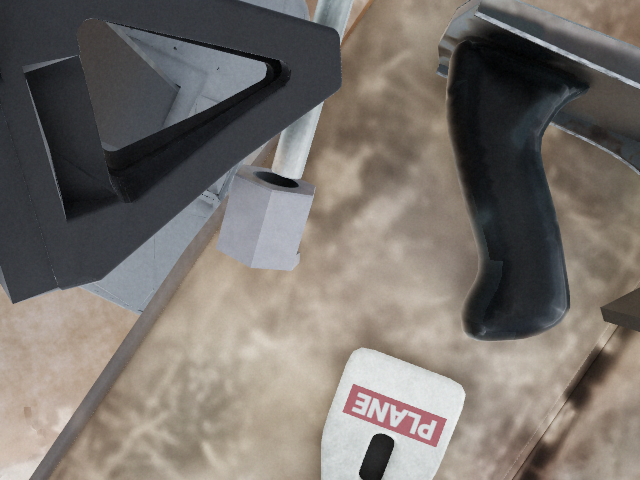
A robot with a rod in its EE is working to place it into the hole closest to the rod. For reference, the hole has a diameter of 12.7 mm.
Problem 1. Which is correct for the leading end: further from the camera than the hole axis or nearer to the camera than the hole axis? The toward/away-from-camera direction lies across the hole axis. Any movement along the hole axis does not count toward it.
Nearer
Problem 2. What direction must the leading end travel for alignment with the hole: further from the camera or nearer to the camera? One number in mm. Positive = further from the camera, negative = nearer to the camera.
+8.6
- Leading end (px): (285, 175)
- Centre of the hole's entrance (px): (277, 179)
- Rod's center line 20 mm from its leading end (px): (306, 102)
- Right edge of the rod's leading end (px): (300, 180)
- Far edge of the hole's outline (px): (278, 174)
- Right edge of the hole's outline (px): (299, 185)
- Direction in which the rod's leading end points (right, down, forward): [-0.29, 0.90, 0.32]
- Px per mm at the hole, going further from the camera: 0.8
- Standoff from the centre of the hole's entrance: 3.7 mm
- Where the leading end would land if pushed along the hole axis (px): (281, 188)
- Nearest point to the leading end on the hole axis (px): (280, 167)
